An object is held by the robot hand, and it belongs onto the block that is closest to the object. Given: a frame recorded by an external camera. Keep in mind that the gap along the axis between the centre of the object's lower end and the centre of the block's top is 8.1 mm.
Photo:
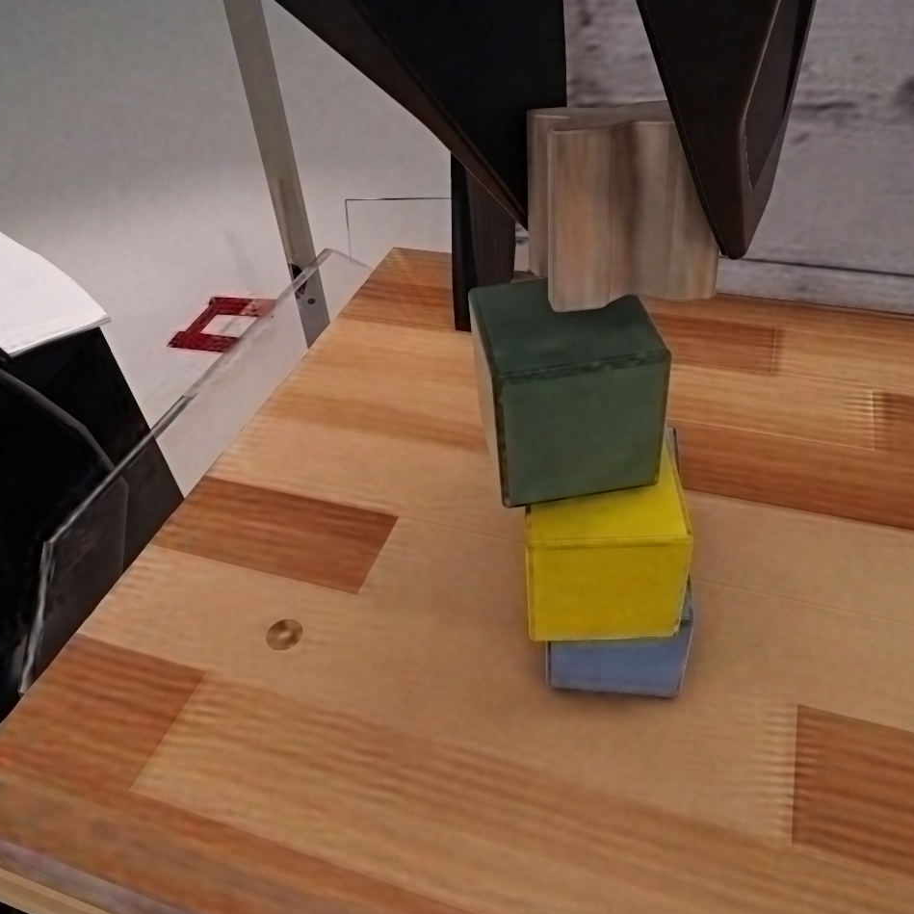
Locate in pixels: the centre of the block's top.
(563, 316)
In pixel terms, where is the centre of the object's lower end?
(616, 281)
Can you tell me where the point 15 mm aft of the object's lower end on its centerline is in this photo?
(619, 184)
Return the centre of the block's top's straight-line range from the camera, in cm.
13.7 cm
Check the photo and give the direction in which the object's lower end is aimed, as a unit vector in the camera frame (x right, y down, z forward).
[0.05, 0.87, 0.49]
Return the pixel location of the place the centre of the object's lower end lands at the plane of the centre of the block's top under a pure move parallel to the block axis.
(613, 324)
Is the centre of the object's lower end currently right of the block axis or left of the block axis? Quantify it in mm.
8.4 mm right
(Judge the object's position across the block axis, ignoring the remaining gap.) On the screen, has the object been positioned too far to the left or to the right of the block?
It has been positioned too far to the right.
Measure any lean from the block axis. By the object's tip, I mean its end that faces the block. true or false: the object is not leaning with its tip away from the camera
true
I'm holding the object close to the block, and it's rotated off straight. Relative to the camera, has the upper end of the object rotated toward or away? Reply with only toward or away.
away
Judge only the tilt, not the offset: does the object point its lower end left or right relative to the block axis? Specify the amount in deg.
1 degree right
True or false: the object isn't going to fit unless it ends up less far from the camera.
False
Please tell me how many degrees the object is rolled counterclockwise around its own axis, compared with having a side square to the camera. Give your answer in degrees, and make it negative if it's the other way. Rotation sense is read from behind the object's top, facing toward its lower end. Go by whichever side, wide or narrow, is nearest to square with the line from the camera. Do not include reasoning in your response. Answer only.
16
